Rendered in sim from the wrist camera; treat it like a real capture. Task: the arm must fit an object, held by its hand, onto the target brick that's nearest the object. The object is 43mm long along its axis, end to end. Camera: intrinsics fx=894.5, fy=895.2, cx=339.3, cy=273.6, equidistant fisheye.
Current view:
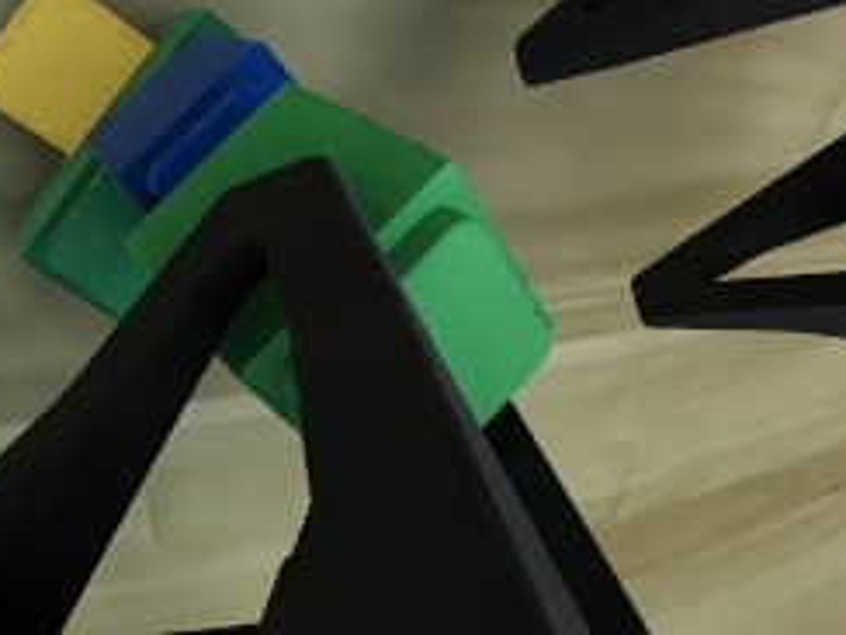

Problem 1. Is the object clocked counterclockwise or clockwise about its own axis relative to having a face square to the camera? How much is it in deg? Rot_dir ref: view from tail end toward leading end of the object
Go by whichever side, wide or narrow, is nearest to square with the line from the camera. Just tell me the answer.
7 degrees clockwise
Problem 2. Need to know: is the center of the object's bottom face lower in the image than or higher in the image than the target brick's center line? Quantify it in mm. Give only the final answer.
4 mm lower
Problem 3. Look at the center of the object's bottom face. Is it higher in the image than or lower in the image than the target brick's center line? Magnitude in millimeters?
4 mm lower
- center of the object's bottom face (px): x=267, y=228
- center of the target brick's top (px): x=261, y=184
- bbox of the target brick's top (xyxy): [143, 64, 369, 297]
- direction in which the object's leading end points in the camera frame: [-0.50, -0.40, 0.77]
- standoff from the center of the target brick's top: 11 mm
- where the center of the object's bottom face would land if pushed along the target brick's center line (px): x=244, y=210
